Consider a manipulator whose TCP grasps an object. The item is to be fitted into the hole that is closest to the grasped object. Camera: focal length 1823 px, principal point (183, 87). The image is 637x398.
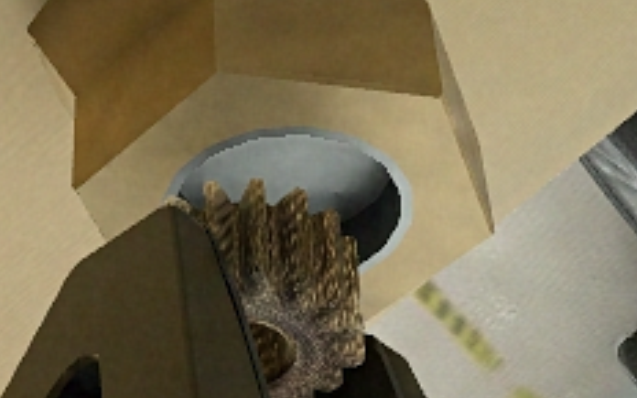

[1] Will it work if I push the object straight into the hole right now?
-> Not yet. Tilt the object's rear end 5 degrees to the far side, pivoting on its leading end. Move the object 4.5 mm right and 3.5 mm to the far side. Then slide it straight in.
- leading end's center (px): (241, 263)
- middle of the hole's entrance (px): (287, 213)
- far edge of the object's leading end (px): (246, 341)
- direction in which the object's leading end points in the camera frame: [0.00, -0.64, 0.76]
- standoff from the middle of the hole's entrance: 8.6 mm
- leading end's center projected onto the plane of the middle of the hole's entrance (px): (238, 191)
